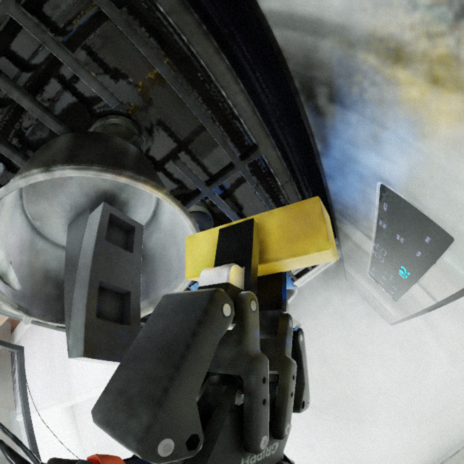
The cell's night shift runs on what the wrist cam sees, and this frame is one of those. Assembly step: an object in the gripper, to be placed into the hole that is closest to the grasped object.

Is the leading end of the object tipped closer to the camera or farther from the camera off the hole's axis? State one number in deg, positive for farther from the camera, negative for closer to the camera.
+7

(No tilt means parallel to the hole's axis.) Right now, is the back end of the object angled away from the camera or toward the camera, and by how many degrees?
Toward the camera, 7 degrees

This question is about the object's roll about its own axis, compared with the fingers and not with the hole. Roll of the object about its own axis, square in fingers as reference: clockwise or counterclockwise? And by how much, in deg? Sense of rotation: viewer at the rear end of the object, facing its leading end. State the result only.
counterclockwise, 13 deg

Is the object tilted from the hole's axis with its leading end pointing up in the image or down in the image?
up

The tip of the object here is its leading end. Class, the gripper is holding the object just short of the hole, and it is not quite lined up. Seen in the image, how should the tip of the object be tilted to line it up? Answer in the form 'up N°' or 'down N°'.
down 10°

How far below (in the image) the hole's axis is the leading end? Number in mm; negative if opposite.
-2.6

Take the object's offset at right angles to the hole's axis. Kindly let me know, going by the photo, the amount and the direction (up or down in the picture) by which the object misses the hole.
Up, 2.6 mm

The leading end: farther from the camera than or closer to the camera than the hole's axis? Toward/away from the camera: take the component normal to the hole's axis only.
farther

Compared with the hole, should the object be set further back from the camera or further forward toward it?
Further forward

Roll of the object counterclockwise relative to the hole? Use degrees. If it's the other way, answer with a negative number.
+8

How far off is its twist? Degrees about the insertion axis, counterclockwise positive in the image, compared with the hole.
+8

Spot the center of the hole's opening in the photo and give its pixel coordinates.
[114, 303]

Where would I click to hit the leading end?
[199, 261]

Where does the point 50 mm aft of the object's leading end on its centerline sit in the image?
[271, 244]

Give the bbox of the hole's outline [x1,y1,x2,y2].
[95, 279, 130, 326]

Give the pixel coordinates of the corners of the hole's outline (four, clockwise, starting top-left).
[99, 279], [130, 291], [130, 326], [95, 317]

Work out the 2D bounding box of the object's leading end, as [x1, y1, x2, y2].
[184, 236, 213, 284]

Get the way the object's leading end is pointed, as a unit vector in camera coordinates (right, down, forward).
[-0.85, 0.24, 0.48]

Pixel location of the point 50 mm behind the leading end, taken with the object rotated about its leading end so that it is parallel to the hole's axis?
[268, 229]

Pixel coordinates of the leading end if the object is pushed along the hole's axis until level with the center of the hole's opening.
[124, 295]

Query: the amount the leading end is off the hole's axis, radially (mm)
13.8 mm
